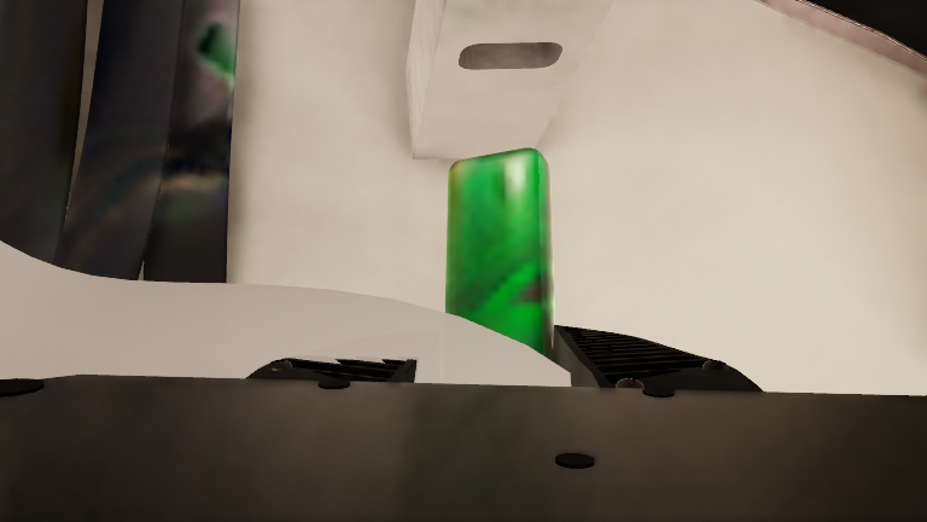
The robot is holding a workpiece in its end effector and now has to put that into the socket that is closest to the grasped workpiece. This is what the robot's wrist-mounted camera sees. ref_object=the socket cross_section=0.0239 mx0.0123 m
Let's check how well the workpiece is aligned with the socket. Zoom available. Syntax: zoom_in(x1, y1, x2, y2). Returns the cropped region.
zoom_in(310, 0, 780, 470)
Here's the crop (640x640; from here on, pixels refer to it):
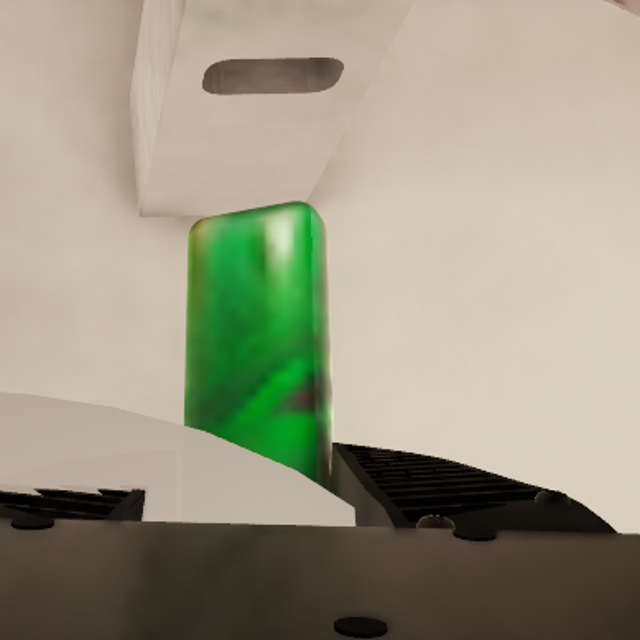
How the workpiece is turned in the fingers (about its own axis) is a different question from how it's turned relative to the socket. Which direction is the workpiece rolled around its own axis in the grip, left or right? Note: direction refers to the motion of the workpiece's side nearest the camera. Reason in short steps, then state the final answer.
Across its leading end, its midline runs from x=199, y=227 to x=317, y=205
Square in the fingers, that would run from x=193, y=216 to x=320, y=216
So it's rolled about 21° left
Answer: left
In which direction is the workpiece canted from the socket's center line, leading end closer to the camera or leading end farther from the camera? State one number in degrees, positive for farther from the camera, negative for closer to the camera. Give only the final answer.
8
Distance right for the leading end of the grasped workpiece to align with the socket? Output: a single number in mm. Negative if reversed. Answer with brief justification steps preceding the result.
Leading end at x=257, y=216, socket at x=272, y=76
Gap along the axis ≈ 23.6 mm
Pushed straight in, it lands at x=242, y=88
Its miss has a component of 31.1 px left
Scale that way ≈ 5.86 px/mm
Offset = 31.1 / 5.86 = 5.3 mm
Answer: 5.3
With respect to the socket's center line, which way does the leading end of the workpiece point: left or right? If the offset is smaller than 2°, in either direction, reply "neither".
right
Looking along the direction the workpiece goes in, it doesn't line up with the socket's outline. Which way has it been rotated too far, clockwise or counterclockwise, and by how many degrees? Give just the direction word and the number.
counterclockwise 31
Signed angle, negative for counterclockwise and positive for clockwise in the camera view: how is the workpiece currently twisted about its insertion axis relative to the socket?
-31°
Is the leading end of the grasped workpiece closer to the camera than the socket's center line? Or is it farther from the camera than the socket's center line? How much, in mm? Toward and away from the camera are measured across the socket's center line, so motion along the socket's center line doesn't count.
3.0 mm farther
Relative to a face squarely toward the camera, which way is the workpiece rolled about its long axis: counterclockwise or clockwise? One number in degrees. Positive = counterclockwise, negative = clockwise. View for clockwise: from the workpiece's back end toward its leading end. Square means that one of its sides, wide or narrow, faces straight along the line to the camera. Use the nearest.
21
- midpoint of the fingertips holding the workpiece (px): x=252, y=535
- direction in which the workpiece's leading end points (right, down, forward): [0.03, -0.92, 0.38]
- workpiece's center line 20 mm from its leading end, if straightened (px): x=270, y=331
